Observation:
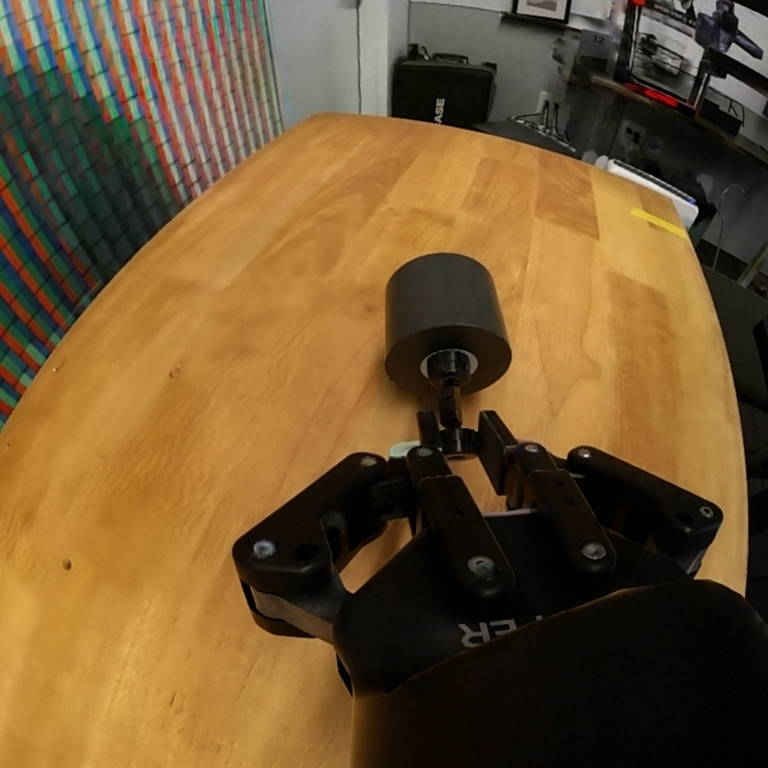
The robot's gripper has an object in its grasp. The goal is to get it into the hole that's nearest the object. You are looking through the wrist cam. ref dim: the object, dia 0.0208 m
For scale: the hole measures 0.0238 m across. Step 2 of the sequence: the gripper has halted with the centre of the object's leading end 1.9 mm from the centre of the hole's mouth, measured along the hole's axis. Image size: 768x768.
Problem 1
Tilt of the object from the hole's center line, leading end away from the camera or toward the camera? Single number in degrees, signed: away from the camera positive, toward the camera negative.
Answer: -9

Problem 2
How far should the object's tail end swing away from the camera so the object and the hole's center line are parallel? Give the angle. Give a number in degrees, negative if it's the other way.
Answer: -9

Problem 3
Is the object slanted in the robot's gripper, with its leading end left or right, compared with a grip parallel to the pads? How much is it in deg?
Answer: 0°

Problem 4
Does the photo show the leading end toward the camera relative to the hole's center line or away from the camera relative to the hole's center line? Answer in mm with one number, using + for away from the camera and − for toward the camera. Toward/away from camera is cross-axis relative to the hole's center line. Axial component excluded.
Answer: -8.9

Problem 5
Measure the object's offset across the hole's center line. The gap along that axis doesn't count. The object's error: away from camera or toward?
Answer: Toward the camera.

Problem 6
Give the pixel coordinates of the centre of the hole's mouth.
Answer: (449, 366)

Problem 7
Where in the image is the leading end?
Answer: (447, 359)

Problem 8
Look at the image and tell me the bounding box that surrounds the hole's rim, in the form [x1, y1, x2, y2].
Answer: [425, 352, 472, 379]

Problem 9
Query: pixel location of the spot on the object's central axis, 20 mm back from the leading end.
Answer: (451, 397)

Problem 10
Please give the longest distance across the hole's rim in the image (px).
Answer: 47

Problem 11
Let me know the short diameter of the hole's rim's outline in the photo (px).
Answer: 26

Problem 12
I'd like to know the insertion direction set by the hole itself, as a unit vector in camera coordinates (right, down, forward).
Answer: [0.00, -0.85, 0.53]

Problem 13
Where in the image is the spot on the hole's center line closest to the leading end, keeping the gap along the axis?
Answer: (449, 369)

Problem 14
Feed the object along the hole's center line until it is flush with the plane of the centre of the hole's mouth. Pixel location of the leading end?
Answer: (447, 356)
